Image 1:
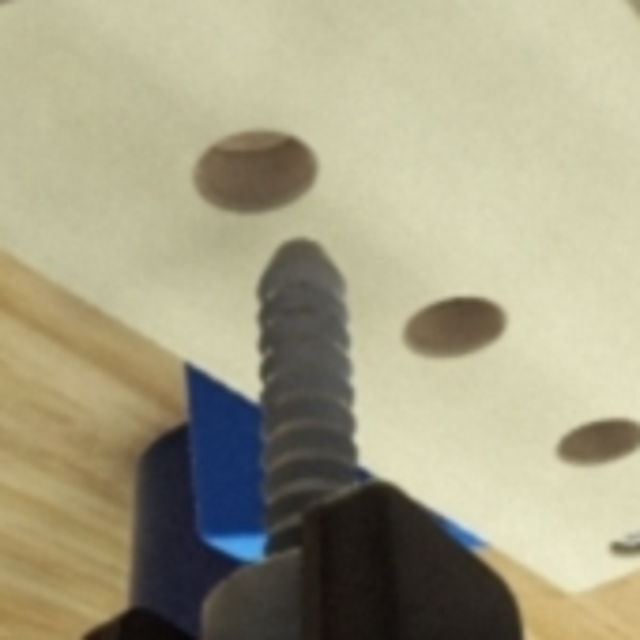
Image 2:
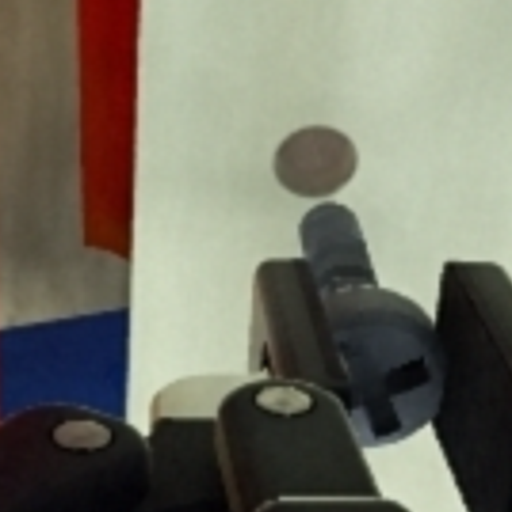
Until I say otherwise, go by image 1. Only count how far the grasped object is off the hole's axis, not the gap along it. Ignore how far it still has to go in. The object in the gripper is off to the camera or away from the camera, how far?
Away from the camera, 3.0 mm.
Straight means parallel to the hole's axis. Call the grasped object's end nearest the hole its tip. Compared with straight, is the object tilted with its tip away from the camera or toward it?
It's tilted with its tip away from the camera.
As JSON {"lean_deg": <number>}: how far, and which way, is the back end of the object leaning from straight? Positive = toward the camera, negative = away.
{"lean_deg": 7}
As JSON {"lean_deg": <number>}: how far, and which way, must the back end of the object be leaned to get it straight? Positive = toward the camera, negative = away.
{"lean_deg": -7}
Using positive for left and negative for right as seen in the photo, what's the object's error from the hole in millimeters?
-3.4 mm
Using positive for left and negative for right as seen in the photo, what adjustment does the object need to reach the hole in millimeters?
+3.4 mm
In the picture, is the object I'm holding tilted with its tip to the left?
No
